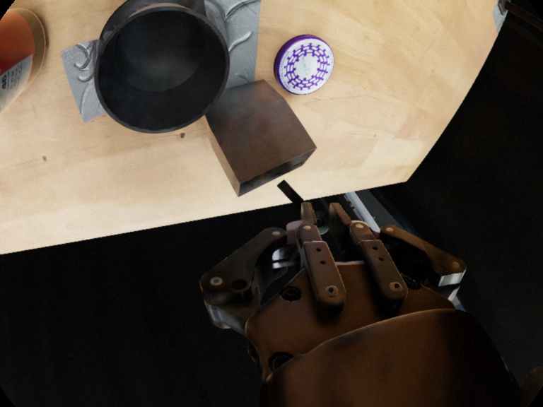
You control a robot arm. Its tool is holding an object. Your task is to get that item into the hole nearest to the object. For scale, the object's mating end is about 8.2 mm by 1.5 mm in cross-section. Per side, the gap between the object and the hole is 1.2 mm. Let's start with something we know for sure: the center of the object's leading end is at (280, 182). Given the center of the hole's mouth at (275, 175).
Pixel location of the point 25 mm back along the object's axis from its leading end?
(301, 204)
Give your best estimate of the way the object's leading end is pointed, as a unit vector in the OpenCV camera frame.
[-0.68, -0.72, 0.11]
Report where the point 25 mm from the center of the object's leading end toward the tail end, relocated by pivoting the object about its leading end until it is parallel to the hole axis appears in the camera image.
(295, 209)
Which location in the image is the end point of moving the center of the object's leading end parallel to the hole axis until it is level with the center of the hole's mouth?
(275, 174)
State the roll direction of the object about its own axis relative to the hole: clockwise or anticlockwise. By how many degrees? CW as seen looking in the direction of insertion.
Can't tell exactly from this view: somewhere between 23 degrees clockwise and 23 degrees anticlockwise. I'd look again from closer, or from another side.
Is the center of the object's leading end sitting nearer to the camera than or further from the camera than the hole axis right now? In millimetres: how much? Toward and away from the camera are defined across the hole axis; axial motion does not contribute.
Unclear from this view: probably between 11.0 mm nearer and 6.0 mm further. A closer look or another angle would help.
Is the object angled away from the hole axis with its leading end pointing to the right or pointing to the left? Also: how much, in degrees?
14 degrees left
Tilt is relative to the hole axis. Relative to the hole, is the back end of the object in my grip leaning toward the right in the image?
Yes
